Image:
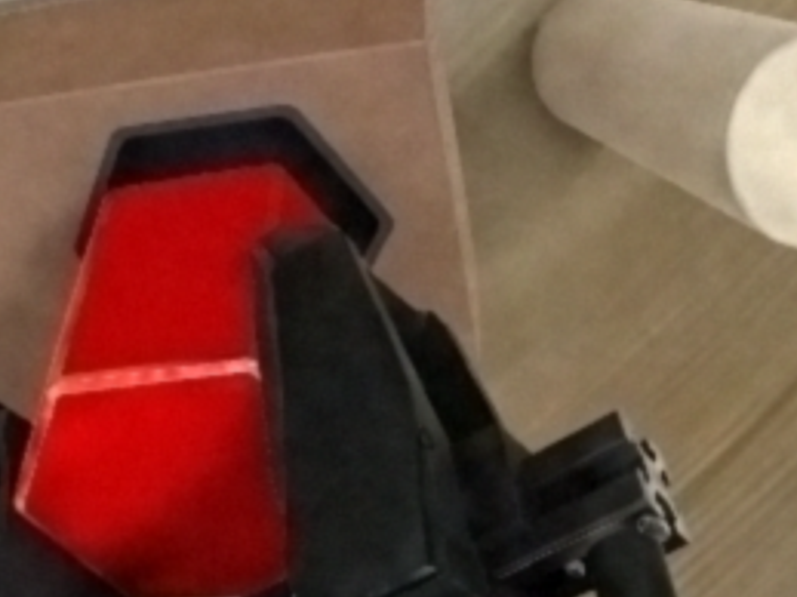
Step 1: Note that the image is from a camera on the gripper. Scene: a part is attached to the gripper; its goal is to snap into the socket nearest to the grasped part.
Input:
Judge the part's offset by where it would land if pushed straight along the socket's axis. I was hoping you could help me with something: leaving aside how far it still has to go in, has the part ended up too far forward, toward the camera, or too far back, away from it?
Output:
forward
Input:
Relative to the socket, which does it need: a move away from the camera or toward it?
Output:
away
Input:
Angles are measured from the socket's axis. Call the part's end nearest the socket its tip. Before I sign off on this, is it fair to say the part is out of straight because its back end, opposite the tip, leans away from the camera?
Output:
No
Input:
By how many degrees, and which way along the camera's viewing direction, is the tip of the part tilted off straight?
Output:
5° away from the camera
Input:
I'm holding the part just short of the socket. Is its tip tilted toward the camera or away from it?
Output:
Away from the camera.
